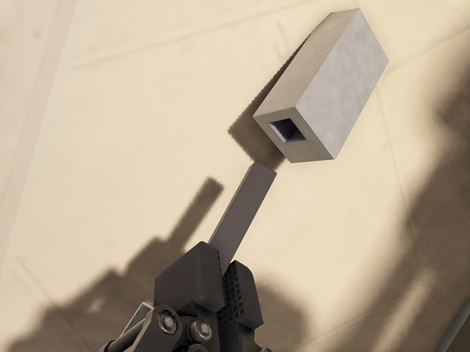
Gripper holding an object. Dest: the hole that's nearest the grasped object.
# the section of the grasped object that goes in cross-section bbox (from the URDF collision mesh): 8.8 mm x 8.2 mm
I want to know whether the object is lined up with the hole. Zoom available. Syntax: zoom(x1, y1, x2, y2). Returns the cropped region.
zoom(180, 60, 400, 280)
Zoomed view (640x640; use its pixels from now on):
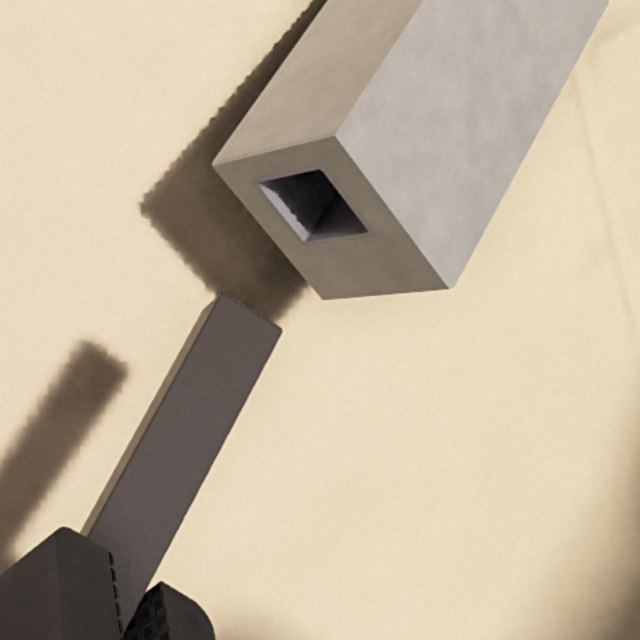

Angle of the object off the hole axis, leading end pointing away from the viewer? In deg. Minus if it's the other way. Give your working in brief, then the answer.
If it were straight, the object would be seen about 62° from end-on
It's seen about 73° from end-on
Its tail end leans 73 - 62 = 11° away from the viewer, so its leading end points toward the viewer
Answer: -11

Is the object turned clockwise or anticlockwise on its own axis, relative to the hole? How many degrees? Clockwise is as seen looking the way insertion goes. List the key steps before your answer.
Across its leading end, its midline runs from (212, 298) to (273, 335)
Matched to the hole, that would run from (219, 297) to (266, 336)
So it's rolled about 26° anticlockwise
Answer: 26 deg anticlockwise

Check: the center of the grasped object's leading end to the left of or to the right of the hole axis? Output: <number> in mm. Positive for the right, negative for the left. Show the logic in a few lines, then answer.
Leading end at (243, 317), hole at (311, 207)
Gap along the axis ≈ 16.8 mm
Pushed straight in, it lands at (314, 207)
Its miss has a component of 1.9 px to the right
Scale that way ≈ 8.79 px/mm
Offset = 1.9 / 8.79 = 0.2 mm
Answer: 0.2

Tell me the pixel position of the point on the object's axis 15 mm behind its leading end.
(176, 437)

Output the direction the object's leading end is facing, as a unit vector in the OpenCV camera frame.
[0.49, -0.84, 0.24]

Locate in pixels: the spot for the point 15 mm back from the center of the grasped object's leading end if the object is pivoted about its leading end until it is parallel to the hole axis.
(173, 426)

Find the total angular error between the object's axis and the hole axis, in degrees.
12
